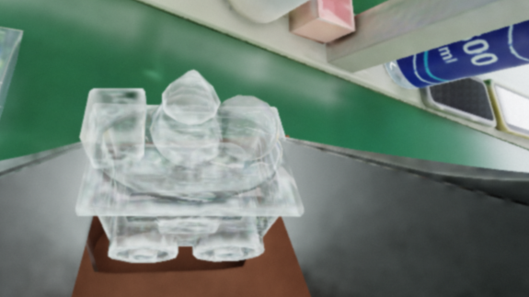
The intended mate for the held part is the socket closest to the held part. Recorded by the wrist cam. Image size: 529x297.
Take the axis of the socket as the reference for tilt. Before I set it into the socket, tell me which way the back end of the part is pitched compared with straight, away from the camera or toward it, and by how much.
Toward the camera by 10°
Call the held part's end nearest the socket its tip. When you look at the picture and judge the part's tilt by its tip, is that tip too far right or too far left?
The tip is too far left.
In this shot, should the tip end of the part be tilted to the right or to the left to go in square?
It should be tilted to the right.
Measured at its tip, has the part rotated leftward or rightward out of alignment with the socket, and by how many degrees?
Leftward, 2°
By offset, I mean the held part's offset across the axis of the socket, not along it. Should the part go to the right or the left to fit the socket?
It should go to the left.
